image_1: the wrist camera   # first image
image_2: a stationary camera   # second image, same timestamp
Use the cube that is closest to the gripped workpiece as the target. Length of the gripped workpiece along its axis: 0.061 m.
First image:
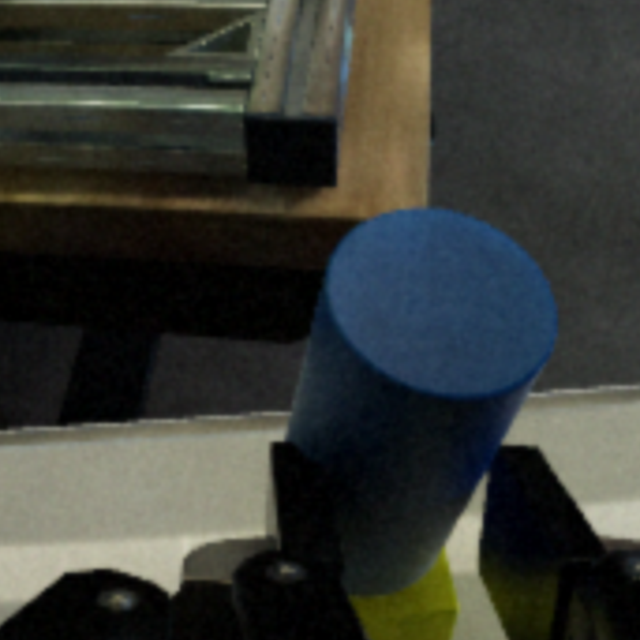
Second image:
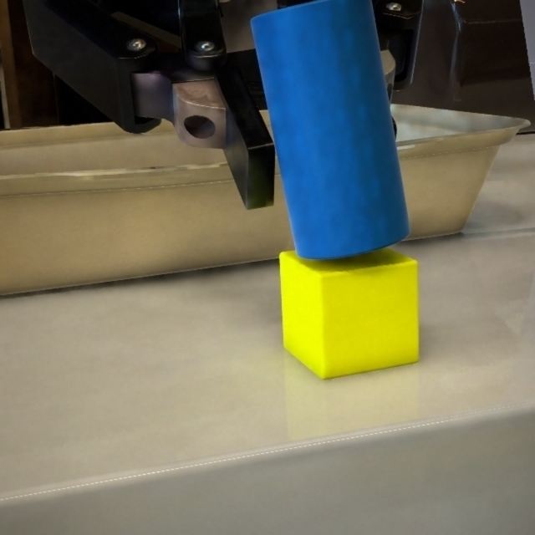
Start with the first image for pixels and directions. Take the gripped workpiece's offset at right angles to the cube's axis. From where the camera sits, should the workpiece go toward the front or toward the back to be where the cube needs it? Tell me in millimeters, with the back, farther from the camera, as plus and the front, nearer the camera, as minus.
-4.0 mm

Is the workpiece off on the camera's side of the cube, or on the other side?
the other side

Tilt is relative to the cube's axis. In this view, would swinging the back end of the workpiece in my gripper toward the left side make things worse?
No

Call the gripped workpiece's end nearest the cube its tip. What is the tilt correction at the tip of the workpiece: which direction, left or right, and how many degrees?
Right, 9°

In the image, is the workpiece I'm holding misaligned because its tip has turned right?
No

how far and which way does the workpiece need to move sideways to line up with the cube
1.1 mm right

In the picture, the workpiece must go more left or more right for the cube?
More right

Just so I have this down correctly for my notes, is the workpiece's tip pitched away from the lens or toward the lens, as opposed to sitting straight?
Away

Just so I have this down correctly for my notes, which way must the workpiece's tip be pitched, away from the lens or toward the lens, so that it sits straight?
Toward
